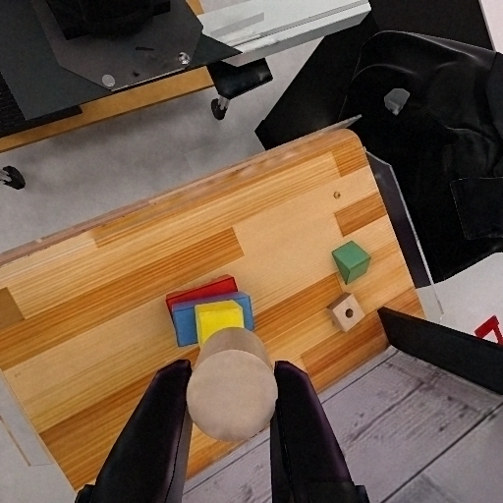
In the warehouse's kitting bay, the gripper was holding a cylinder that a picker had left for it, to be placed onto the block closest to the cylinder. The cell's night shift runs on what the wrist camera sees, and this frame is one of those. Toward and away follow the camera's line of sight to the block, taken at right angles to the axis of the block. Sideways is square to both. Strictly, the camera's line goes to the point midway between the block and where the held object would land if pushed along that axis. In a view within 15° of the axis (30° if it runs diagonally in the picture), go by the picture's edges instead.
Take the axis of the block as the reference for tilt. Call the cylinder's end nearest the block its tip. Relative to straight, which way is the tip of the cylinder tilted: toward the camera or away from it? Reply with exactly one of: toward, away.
away
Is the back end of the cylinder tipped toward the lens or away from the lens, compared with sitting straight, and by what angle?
Toward the lens, 8°
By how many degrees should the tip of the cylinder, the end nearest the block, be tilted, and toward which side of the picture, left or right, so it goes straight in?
10° to the left
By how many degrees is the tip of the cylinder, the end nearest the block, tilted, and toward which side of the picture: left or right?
10° to the right
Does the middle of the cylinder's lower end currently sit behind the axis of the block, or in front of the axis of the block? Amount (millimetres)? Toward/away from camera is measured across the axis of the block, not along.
13 mm in front
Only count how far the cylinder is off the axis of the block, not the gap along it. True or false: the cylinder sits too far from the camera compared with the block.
False
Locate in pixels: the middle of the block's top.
(222, 331)
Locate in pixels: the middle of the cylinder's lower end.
(233, 360)
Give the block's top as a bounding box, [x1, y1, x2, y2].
[197, 307, 246, 357]
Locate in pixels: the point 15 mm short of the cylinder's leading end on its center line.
(232, 376)
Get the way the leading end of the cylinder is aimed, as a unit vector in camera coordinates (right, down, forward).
[-0.05, 0.02, 1.00]
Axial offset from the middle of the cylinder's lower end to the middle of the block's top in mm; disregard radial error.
75 mm
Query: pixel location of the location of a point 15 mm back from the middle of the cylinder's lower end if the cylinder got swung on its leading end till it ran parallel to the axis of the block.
(242, 376)
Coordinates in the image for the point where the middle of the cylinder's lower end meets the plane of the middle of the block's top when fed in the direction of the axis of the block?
(209, 318)
